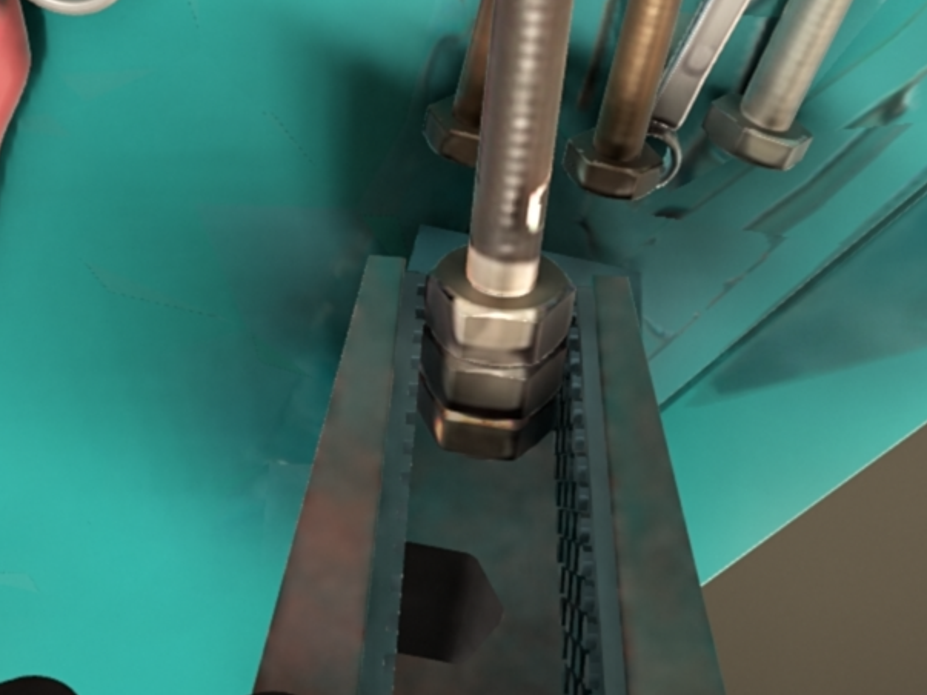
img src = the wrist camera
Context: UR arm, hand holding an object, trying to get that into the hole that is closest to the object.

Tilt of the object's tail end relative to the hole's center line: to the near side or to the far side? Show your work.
If it were straight, the object would be seen about 48° from end-on
It's seen about 51° from end-on
Its tail end leans 51 - 48 = 3° to the far side, so its leading end points to the near side
Answer: Far side
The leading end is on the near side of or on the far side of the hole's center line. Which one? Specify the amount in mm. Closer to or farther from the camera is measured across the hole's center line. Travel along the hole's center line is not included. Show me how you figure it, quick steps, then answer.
Leading end at [484, 419], hole at [430, 599]
Gap along the axis ≈ 24.3 mm
Pushed straight in, it lands at [454, 543]
Its miss has a component of 61.0 px to the far side
Scale that way ≈ 5.73 px/mm
Offset = 61.0 / 5.73 = 10.6 mm
Answer: 10.6 mm to the far side
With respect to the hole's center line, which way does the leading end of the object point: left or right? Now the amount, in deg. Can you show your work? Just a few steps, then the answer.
Leading end at [484, 419]
50 mm back along its center line: [524, 77]
If it were straight, that would be at [564, 95]
The difference has a component of 43.1 px left
At about 8.76 px/mm, that's 43.1 / 8.76 = 4.9 mm
Its tail end leans asin(4.9 / 50) = 6° that way, so its leading end points right
Answer: 6 degrees right
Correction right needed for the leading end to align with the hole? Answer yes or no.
No
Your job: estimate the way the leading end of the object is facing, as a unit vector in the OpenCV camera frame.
[-0.09, 0.89, 0.44]
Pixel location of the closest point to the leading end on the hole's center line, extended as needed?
[460, 473]
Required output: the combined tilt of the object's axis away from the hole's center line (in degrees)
6
